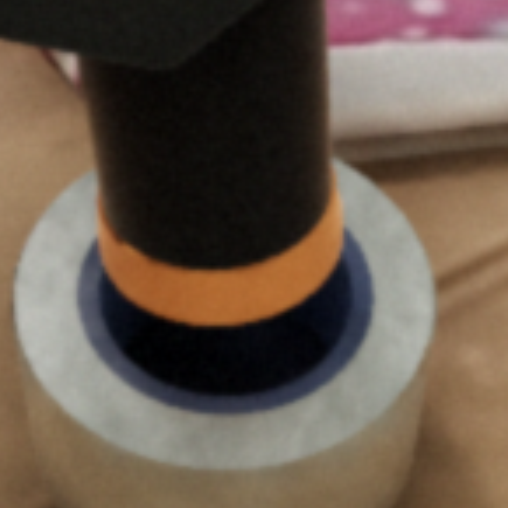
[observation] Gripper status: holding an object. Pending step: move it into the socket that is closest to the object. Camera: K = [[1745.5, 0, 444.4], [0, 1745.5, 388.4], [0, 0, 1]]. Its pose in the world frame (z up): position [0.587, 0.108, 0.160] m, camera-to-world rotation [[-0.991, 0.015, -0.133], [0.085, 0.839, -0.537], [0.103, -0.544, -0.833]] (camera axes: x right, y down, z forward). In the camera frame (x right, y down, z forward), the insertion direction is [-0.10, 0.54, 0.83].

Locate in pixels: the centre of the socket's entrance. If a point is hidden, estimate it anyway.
[227, 290]
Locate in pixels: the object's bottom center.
[222, 239]
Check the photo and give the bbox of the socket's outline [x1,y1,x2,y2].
[99, 192, 351, 395]
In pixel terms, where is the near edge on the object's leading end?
[221, 330]
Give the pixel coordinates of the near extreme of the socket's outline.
[227, 396]
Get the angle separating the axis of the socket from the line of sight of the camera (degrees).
36 degrees
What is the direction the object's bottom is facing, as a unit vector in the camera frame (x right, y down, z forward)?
[-0.03, 0.63, 0.77]
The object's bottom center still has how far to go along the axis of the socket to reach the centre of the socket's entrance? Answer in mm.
6.6 mm
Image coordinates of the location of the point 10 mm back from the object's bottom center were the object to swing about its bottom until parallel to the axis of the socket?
[222, 156]
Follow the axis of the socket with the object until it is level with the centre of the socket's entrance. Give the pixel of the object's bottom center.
[222, 288]
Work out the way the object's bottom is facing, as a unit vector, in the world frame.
[-0.07, 0.11, -0.99]
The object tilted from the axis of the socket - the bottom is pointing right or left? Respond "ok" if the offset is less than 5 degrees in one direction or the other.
ok
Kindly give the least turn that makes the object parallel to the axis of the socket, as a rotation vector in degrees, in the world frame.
[-7, -4, 0]
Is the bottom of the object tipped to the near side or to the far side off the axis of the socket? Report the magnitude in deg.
Near side, 6 degrees
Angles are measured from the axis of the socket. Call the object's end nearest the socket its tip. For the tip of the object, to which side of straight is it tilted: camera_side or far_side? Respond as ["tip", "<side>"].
["tip", "camera_side"]
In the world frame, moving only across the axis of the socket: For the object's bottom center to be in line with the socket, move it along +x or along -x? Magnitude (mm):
-x, 0.3 mm
